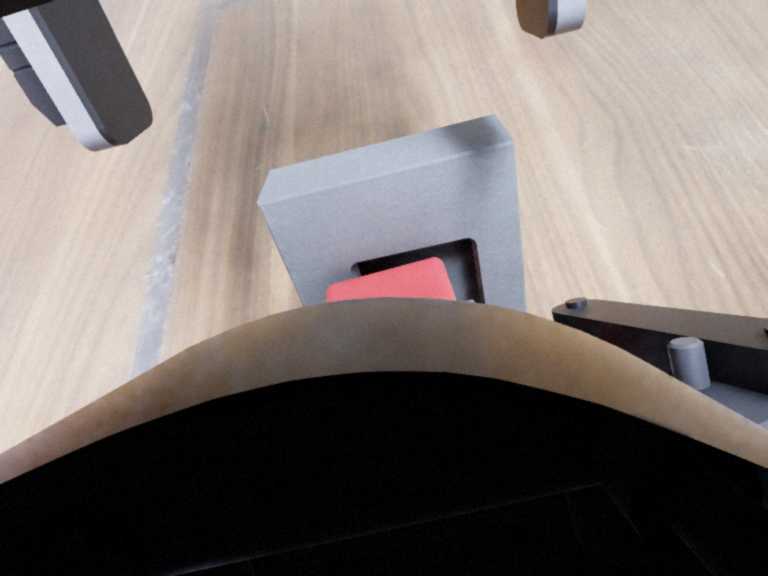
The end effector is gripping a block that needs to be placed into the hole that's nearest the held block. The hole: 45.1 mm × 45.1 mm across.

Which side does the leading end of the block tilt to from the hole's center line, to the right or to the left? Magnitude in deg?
left, 3°
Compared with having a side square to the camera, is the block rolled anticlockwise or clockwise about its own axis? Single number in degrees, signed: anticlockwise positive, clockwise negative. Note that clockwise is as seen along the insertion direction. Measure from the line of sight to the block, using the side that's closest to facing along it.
+7
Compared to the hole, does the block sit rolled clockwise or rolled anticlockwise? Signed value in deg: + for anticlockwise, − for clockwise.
+1
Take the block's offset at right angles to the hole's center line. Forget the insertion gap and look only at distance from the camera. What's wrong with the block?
Too far from the camera.
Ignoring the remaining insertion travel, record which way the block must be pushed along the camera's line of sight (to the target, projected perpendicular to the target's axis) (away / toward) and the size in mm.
Toward, 2.1 mm
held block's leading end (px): (396, 312)
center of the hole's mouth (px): (422, 300)
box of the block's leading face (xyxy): [326, 253, 458, 363]
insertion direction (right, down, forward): [-0.03, -0.60, 0.80]
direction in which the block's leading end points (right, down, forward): [-0.08, -0.57, 0.81]
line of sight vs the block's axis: 39°
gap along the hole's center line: 2.7 mm
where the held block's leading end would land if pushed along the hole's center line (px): (395, 307)
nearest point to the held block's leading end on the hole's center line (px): (423, 304)
